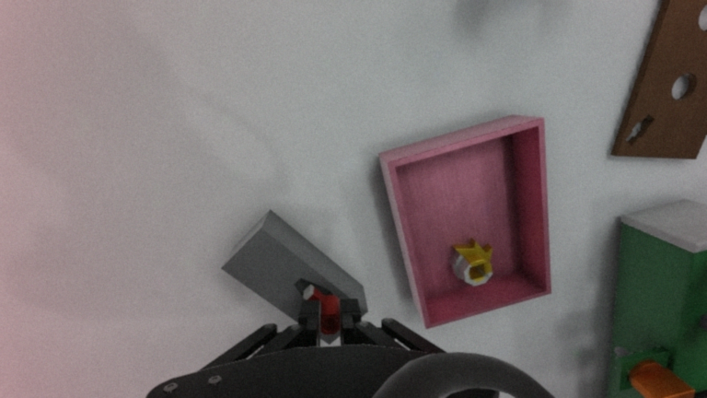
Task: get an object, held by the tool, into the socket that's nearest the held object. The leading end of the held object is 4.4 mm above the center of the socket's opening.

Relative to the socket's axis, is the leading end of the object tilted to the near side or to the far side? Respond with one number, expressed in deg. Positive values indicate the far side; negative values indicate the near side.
2
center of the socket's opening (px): (313, 293)
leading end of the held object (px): (322, 299)
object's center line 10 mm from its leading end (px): (322, 312)
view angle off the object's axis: 36°
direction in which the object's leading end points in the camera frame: [-0.08, -0.29, 0.95]
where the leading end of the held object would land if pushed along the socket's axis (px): (322, 294)
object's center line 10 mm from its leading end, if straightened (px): (322, 313)
